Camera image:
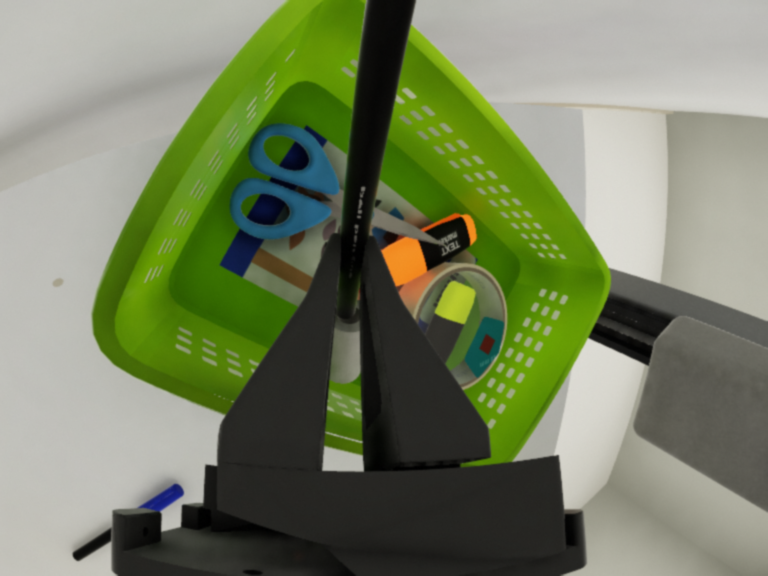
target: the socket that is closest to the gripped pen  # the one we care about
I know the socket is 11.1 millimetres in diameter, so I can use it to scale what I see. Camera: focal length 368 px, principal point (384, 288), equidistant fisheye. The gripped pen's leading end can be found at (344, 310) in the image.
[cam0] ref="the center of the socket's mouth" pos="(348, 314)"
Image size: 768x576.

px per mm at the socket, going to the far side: 1.7
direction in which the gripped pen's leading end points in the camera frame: [-0.15, 0.51, 0.85]
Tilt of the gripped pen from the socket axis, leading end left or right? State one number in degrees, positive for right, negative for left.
0
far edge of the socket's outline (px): (350, 305)
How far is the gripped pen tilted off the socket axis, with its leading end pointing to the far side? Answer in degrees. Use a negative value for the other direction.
15
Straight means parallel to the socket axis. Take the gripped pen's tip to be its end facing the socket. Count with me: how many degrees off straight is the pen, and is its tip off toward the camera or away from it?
15 degrees, away from the camera.
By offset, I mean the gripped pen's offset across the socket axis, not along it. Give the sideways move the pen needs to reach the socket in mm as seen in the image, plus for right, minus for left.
+2.0 mm
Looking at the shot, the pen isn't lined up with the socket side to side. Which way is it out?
Left
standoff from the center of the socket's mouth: 1.3 mm
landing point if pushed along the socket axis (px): (344, 312)
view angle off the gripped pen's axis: 27°
